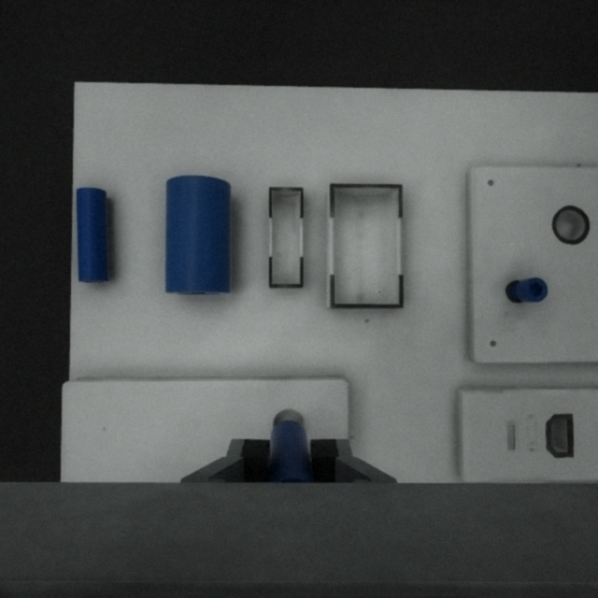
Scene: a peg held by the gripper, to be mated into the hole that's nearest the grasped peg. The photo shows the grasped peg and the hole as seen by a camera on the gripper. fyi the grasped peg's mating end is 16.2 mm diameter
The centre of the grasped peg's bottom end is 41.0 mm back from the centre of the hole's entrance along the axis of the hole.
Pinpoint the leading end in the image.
[288, 437]

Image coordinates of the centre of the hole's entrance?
[288, 425]

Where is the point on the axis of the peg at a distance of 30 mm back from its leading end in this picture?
[290, 471]

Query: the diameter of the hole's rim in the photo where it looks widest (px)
32 px

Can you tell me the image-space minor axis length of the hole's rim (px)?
31 px

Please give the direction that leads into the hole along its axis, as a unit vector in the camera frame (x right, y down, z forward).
[-0.04, 0.03, 1.00]

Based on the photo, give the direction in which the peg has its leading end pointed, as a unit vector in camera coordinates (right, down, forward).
[-0.04, -0.12, 0.99]

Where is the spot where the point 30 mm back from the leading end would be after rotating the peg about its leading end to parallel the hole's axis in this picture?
[290, 459]

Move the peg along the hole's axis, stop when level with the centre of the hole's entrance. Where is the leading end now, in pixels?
[287, 416]

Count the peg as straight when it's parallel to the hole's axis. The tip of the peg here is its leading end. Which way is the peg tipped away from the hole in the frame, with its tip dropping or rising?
rising

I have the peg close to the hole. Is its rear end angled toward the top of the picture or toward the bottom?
Bottom

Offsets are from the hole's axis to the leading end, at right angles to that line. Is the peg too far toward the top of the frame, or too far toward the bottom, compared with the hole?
Too far toward the top

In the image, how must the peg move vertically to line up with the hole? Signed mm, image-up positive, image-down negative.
-4.8 mm
